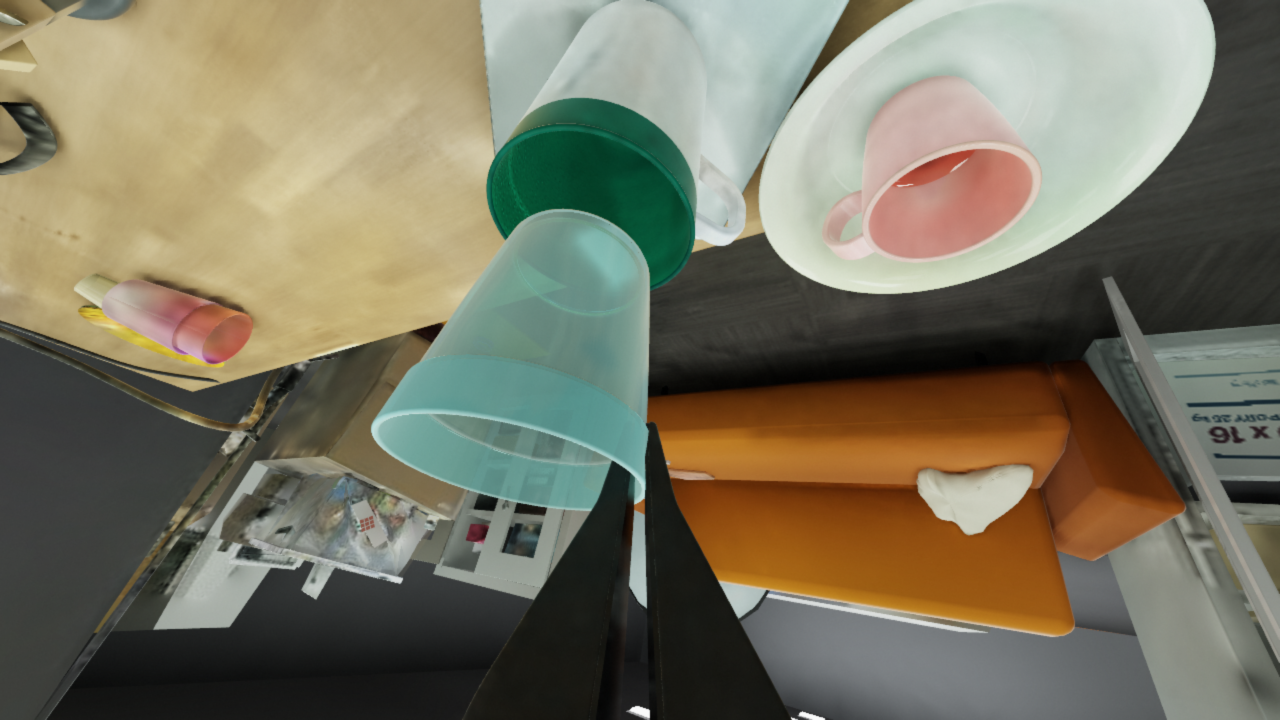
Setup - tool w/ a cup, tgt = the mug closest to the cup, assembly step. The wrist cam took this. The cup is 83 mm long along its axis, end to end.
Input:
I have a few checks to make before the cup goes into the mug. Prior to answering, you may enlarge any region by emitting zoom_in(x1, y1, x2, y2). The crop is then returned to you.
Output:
zoom_in(280, 0, 910, 630)
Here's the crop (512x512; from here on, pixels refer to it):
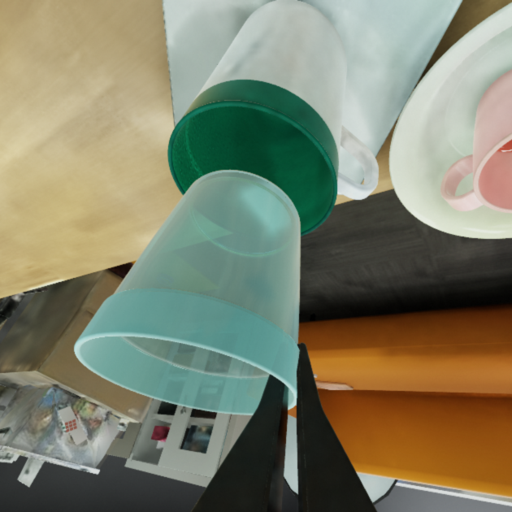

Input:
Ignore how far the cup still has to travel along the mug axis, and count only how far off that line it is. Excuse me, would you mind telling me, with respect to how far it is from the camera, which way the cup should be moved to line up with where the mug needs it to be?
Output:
Nearer the camera

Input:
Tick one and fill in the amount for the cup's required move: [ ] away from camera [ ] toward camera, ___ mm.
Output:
Toward camera, 18.0 mm

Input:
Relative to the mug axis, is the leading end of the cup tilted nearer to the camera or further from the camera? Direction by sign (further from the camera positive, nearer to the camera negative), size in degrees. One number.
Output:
4

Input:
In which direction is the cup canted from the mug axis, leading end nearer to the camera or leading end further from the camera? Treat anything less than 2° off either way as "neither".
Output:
further
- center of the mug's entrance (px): (252, 186)
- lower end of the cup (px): (244, 217)
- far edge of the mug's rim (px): (237, 232)
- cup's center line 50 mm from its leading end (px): (216, 304)
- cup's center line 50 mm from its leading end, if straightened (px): (214, 308)
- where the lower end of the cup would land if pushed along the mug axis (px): (245, 212)
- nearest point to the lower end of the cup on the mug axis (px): (250, 191)
